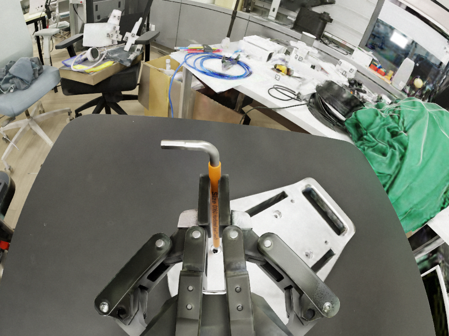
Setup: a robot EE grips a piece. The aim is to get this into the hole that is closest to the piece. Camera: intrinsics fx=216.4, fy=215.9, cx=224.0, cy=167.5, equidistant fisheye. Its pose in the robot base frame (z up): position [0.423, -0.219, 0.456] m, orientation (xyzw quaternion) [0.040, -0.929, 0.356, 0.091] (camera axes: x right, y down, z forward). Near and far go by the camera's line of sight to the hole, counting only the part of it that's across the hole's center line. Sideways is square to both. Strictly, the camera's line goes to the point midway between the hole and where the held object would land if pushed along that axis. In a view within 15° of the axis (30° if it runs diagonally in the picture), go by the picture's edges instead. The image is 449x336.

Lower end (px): (216, 248)
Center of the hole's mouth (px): (216, 248)
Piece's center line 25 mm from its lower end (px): (216, 239)
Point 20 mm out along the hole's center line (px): (219, 242)
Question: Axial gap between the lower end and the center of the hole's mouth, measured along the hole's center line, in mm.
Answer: Can't tell exactly at this size: roughly 0 to 7 mm. A closer look would settle it.
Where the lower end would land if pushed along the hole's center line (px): (216, 248)
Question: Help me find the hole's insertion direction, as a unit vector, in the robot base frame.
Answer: [0.00, 0.00, -1.00]
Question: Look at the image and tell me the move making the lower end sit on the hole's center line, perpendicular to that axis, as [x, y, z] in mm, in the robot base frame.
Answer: [0.1, 0.4, 0.0]
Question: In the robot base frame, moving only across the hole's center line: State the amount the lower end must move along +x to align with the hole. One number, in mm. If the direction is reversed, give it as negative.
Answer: 0
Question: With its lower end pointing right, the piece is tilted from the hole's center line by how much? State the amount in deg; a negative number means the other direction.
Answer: 10
